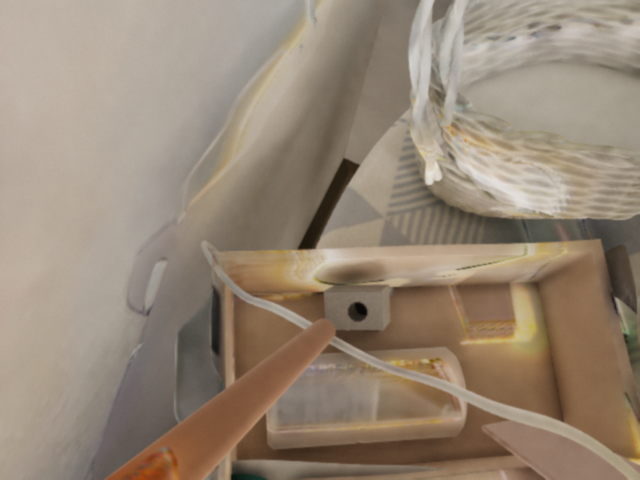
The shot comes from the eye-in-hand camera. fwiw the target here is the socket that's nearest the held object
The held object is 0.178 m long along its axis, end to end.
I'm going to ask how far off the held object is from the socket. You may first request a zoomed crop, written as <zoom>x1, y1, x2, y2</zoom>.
<zoom>300, 240, 420, 360</zoom>
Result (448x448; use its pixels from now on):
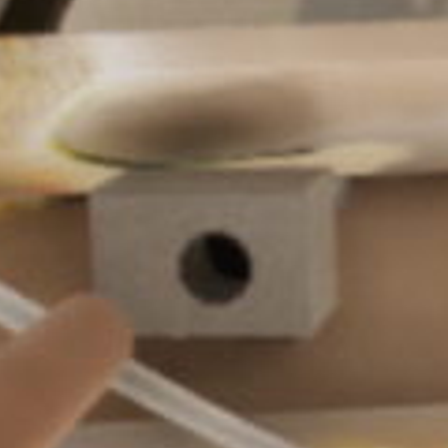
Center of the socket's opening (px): (214, 268)
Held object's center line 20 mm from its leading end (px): (50, 373)
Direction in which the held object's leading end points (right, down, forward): [0.18, 0.00, 0.98]
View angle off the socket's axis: 17°
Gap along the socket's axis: 0.0844 m
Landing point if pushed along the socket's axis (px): (252, 208)
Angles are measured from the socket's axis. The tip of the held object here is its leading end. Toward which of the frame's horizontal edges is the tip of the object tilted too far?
Toward the bottom edge
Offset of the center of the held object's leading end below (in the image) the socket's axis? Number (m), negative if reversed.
-0.0089
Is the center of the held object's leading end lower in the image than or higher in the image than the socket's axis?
Higher
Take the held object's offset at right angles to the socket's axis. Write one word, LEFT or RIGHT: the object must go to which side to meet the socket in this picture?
LEFT
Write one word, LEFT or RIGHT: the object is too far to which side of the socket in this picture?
RIGHT
